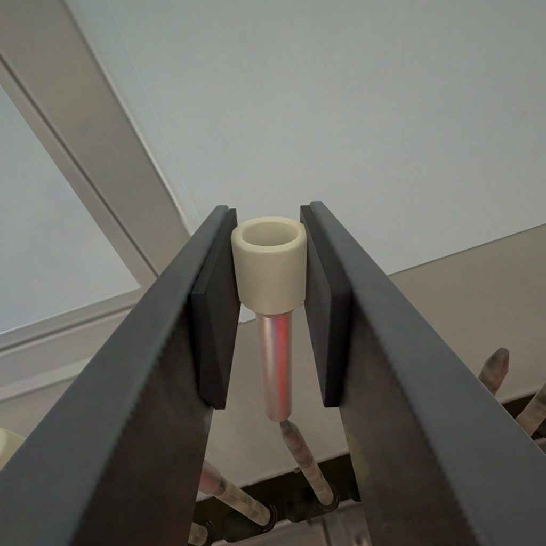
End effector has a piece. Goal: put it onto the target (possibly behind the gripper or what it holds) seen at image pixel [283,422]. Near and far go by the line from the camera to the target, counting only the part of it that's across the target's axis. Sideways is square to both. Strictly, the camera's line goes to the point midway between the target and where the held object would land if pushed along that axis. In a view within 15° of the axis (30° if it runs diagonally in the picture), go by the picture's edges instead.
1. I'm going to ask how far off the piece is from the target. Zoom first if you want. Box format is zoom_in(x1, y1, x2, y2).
zoom_in(230, 350, 330, 450)
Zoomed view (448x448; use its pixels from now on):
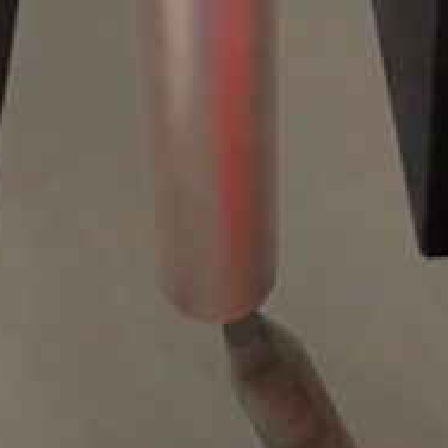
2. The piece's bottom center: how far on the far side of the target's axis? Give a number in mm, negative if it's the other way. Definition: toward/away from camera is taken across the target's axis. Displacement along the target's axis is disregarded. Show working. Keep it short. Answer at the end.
Bottom at (216, 263), target at (241, 324)
Gap along the axis ≈ 5.6 mm
Pushed straight on, it lands at (229, 286)
Its miss has a component of 38.5 px to the far side
Scale that way ≈ 9.86 px/mm
Offset = 38.5 / 9.86 = 3.9 mm
Answer: +3.9
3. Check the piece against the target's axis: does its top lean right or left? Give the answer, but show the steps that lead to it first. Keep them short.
Bottom at (216, 263)
30 mm back along its center line: (207, 68)
If it were straight, that would be at (132, 112)
The difference has a component of 87.2 px right
At about 11.96 px/mm, that's 87.2 / 11.96 = 7.3 mm
Its top leans asin(7.3 / 30) = 14° that way, so its bottom points left
Answer: Right
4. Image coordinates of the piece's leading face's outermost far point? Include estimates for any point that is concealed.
(188, 213)
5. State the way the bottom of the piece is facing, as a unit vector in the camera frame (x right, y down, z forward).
[0.04, 0.83, 0.56]
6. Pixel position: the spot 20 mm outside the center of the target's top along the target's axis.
(191, 237)
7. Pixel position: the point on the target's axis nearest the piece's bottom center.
(228, 301)
